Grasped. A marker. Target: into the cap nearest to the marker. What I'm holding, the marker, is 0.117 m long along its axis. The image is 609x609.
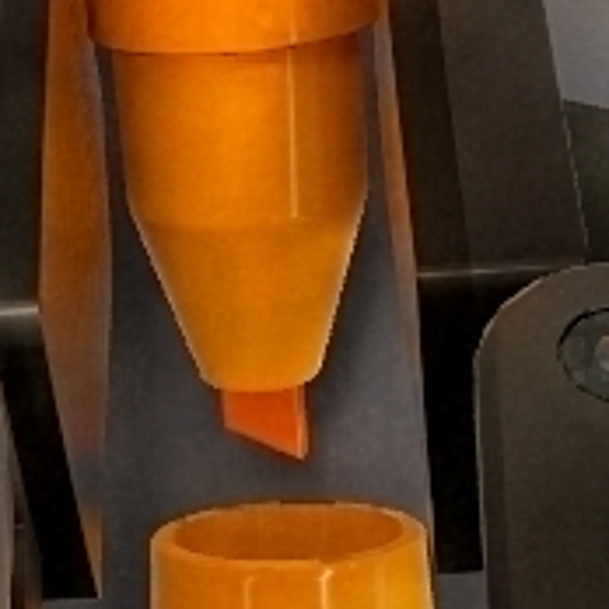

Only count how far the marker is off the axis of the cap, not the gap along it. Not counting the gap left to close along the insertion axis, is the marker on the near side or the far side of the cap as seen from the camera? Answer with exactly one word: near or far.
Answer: far
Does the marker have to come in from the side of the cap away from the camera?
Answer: Yes
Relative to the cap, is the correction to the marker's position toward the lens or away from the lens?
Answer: Toward the lens
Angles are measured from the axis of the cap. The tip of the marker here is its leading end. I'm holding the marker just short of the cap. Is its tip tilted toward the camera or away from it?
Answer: Away from the camera.
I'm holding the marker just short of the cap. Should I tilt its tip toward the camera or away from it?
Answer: Toward the camera.
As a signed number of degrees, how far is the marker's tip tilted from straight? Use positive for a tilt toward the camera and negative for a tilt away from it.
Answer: -9°
